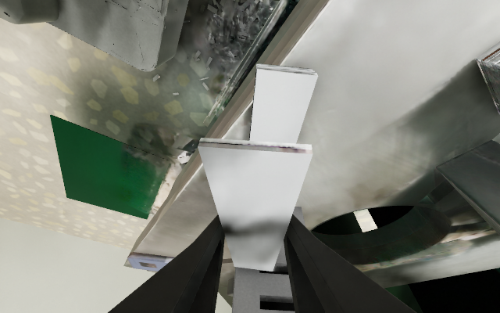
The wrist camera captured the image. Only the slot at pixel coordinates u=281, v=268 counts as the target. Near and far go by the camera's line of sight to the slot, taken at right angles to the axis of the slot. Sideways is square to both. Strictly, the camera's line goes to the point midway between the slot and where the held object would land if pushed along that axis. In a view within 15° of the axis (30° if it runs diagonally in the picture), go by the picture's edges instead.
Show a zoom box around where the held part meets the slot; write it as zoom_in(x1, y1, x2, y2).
zoom_in(170, 130, 350, 310)
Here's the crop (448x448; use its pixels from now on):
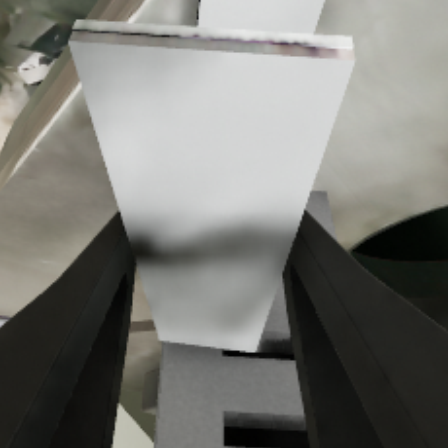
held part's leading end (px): (207, 340)
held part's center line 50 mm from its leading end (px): (207, 297)
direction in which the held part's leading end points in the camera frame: [0.01, 0.70, 0.71]
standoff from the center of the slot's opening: 2.0 mm
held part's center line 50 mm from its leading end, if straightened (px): (223, 285)
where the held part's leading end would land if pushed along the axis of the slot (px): (206, 342)
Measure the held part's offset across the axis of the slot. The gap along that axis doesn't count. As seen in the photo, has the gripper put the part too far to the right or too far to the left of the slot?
It has put it too far to the left.
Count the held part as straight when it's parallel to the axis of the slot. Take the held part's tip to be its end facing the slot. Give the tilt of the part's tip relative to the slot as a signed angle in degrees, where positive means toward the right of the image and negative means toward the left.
+3°
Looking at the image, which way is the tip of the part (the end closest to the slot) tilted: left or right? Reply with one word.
right
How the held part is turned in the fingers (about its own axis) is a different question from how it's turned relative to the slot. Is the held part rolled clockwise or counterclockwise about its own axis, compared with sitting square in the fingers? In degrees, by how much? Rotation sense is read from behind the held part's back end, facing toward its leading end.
clockwise, 6 degrees
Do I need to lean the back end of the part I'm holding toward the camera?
No.
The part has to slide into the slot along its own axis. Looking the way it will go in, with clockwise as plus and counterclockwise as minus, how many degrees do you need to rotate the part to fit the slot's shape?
-5°
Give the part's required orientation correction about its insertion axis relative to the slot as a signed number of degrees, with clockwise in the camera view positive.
-5°
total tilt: 7 degrees
